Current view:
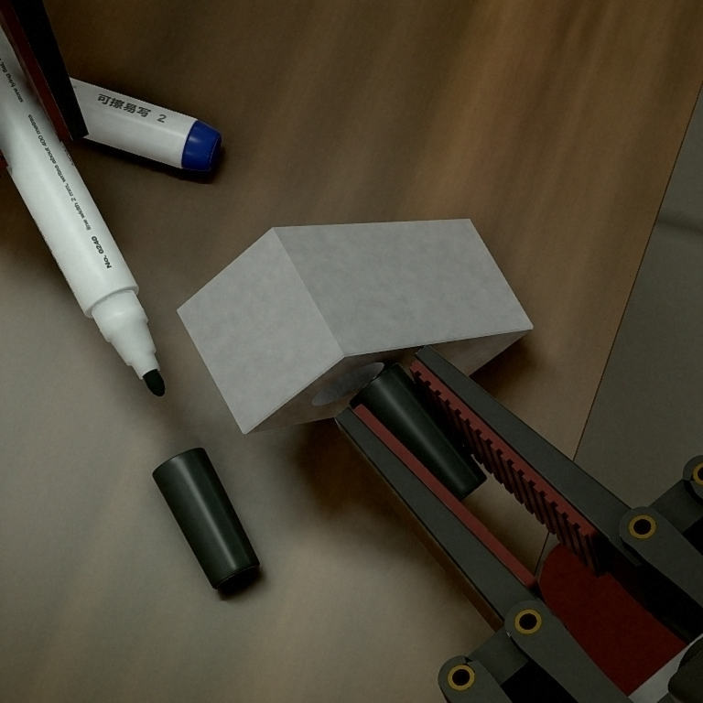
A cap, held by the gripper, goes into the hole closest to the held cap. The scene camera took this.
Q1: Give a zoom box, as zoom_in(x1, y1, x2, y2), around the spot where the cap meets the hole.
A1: zoom_in(240, 310, 500, 570)
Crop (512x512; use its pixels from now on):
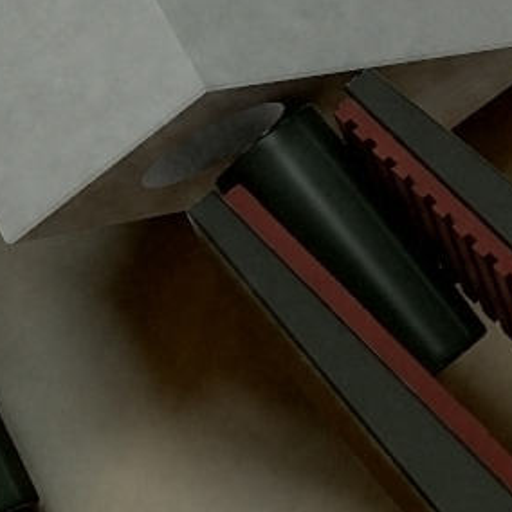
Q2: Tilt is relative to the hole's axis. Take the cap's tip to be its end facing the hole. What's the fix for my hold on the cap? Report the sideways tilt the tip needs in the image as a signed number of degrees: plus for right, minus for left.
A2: 10°
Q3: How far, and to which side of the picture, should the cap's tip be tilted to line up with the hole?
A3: 10° to the right
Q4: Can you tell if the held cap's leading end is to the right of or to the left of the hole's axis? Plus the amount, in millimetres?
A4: 6 mm right
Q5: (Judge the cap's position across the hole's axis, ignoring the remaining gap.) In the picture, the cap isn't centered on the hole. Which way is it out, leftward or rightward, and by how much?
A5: Rightward, 6 mm
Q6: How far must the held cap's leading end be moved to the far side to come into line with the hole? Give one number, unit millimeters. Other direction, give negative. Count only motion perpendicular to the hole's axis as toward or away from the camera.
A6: -2
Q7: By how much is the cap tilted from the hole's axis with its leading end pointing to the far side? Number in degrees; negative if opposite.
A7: -8
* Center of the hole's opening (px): (213, 145)
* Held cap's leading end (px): (262, 142)
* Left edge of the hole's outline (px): (142, 185)
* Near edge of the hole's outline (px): (203, 129)
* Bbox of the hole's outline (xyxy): [141, 102, 283, 187]
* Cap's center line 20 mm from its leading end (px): (358, 261)
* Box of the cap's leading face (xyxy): [212, 102, 312, 183]
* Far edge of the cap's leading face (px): (263, 148)
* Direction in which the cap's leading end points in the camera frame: [-0.63, -0.77, 0.11]
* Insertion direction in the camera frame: [-0.48, -0.85, 0.24]
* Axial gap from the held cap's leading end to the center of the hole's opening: 2 mm
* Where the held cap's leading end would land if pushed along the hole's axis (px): (253, 127)
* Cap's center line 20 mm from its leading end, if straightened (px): (336, 274)
